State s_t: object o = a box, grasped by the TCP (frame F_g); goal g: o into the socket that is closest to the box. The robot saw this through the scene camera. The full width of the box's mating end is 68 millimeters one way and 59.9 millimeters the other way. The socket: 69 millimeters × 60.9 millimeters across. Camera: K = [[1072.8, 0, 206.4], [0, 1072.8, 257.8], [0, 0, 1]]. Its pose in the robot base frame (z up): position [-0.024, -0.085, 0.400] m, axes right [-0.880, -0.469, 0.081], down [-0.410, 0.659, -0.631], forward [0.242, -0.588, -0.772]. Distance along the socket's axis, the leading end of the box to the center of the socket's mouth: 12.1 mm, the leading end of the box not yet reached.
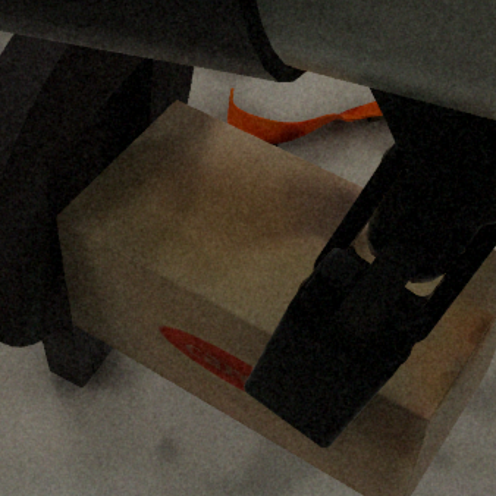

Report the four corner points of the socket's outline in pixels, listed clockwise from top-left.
(153, 48), (147, 168), (51, 284), (45, 167)
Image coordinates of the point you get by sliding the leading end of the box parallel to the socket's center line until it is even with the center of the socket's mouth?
(94, 199)
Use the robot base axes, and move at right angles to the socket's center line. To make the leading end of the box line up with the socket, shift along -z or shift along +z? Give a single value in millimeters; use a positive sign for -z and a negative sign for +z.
-12
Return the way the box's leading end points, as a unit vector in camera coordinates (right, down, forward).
[-0.83, -0.44, 0.35]
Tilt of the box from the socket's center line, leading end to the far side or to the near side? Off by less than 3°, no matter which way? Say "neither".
far side
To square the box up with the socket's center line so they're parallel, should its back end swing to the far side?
yes
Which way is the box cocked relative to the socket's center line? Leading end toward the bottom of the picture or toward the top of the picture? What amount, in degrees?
up, 3°
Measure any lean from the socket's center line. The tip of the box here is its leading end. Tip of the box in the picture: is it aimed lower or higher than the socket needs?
higher
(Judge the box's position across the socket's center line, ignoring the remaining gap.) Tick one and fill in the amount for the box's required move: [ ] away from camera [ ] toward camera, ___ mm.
Toward camera, 6 mm
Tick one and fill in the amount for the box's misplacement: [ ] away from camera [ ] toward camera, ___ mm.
Away from camera, 6 mm
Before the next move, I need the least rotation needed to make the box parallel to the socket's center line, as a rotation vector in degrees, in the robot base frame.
[0, -3, 6]
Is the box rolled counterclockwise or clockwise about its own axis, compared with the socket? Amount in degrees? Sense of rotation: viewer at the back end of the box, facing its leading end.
counterclockwise, 3°
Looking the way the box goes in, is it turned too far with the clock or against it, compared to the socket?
Against it
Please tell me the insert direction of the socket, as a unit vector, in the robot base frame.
[1.00, 0.00, 0.00]
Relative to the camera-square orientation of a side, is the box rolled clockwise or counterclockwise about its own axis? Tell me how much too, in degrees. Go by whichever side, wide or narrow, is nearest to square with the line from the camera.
clockwise, 34°
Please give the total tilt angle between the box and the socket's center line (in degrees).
7°
